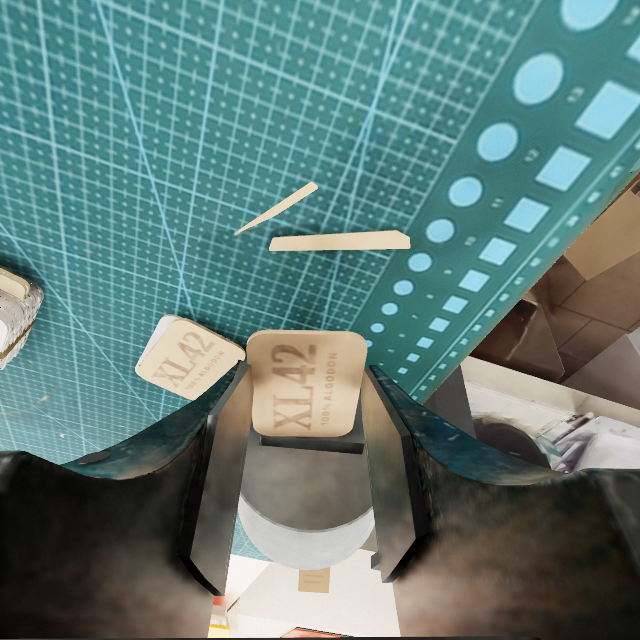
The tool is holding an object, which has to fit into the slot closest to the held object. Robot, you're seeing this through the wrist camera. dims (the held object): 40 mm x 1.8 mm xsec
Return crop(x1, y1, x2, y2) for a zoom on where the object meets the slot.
crop(190, 280, 430, 520)
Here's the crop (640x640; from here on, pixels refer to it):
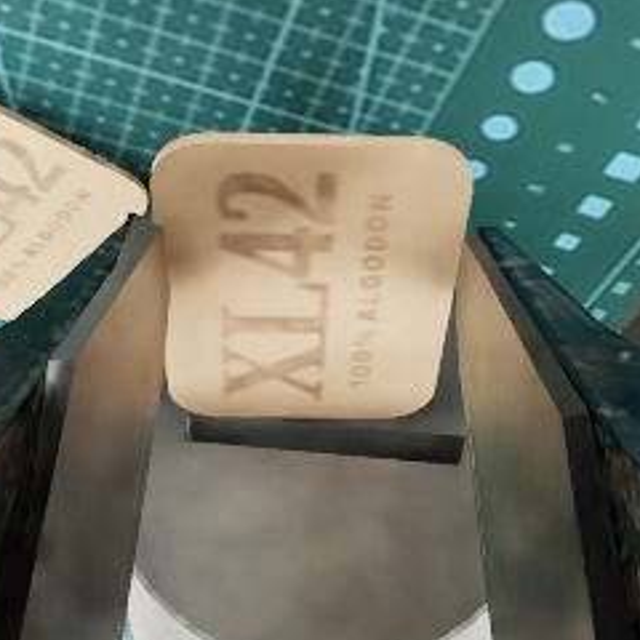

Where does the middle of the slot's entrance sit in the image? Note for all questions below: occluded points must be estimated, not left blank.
(325, 438)

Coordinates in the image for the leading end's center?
(300, 412)

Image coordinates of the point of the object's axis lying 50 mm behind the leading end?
(312, 191)

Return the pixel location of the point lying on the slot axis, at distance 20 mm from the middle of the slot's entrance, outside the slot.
(331, 366)

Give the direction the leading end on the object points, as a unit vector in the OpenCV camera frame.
[-0.06, 0.74, 0.67]

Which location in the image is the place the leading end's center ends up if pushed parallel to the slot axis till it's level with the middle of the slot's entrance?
(300, 416)

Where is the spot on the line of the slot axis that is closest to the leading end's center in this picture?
(326, 434)

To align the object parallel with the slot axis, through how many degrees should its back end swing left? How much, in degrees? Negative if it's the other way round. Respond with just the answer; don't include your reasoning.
0.3

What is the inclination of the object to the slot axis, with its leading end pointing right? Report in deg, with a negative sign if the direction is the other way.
-0.3

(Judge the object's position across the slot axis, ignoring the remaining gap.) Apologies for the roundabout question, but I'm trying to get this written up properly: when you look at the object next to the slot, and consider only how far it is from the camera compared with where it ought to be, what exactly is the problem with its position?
It's too far from the camera

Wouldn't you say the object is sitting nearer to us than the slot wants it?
No

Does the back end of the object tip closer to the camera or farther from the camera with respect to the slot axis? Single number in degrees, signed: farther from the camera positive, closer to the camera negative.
1.7

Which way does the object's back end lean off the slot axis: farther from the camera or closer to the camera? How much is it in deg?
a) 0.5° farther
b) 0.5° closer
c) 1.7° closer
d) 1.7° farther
d

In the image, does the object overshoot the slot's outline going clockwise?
No.

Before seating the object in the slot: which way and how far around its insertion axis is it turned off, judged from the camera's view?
counterclockwise 5.4°
